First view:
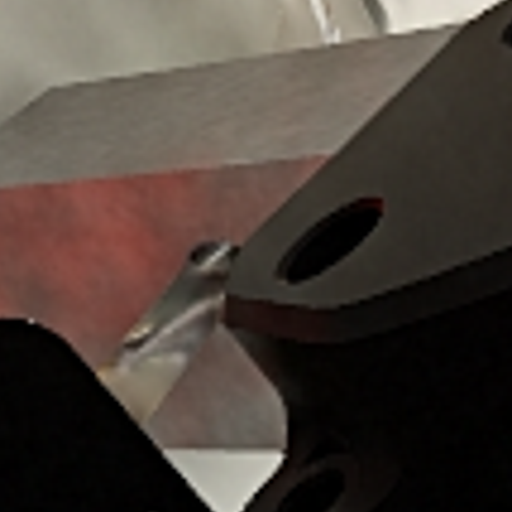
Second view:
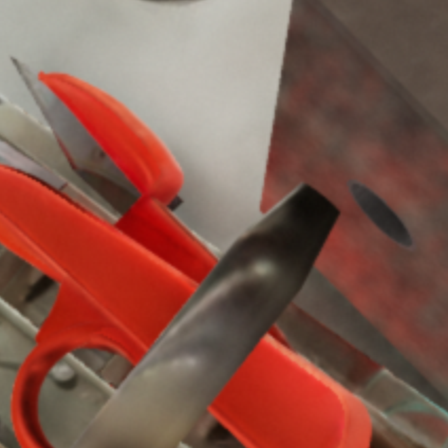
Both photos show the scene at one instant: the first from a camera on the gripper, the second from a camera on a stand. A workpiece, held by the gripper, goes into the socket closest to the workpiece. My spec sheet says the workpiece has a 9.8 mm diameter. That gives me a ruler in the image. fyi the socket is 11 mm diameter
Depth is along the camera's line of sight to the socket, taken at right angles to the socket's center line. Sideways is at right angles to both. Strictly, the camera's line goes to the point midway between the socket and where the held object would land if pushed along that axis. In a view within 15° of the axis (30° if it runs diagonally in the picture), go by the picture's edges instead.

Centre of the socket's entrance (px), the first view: (217,272)
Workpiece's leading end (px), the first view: (231,255)
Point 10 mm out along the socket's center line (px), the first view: (191,303)
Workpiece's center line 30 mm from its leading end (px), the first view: (138,376)
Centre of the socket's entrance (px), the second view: (381,215)
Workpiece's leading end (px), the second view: (321,198)
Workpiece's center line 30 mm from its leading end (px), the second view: (168,391)
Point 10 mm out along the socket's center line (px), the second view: (327,268)
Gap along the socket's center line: 6 mm
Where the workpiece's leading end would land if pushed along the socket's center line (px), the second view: (354,165)
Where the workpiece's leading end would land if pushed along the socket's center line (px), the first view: (245,237)
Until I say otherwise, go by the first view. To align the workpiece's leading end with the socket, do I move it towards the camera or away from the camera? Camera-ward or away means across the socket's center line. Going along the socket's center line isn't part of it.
Away
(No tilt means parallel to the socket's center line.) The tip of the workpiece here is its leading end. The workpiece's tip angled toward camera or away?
toward
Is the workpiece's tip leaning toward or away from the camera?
It's leaning toward the camera.
